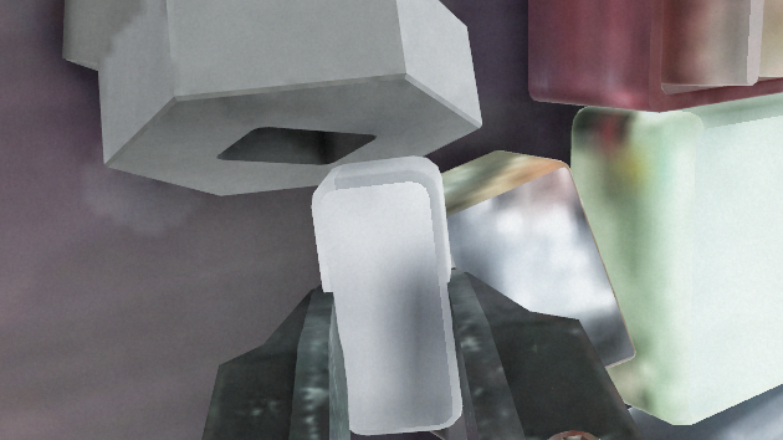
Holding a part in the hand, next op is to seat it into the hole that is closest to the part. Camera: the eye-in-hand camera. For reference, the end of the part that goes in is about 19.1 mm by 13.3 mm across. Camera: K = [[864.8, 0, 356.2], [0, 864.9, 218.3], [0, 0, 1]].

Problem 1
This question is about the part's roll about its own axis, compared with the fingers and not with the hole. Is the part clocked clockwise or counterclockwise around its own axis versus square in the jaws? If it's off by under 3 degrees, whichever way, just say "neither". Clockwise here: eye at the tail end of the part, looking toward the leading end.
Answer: counterclockwise
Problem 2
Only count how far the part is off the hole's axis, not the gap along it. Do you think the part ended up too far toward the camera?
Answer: Yes
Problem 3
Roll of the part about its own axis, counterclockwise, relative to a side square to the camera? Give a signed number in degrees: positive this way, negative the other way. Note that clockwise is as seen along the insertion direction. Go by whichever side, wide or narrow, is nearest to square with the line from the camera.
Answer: 7
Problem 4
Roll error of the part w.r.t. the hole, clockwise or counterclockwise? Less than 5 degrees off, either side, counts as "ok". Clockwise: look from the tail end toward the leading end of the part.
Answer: counterclockwise
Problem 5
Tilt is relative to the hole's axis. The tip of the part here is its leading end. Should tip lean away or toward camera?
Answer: away
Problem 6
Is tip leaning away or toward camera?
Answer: toward
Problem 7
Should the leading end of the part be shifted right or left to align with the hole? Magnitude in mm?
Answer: left, 12 mm
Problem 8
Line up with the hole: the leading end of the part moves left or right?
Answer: left
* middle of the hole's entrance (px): (296, 147)
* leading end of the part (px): (375, 165)
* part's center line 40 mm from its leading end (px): (406, 406)
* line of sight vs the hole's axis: 73 degrees
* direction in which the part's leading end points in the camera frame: [-0.13, -0.96, -0.24]
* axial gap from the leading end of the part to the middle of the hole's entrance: 9 mm
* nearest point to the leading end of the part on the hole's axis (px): (302, 199)
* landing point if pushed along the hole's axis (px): (368, 108)
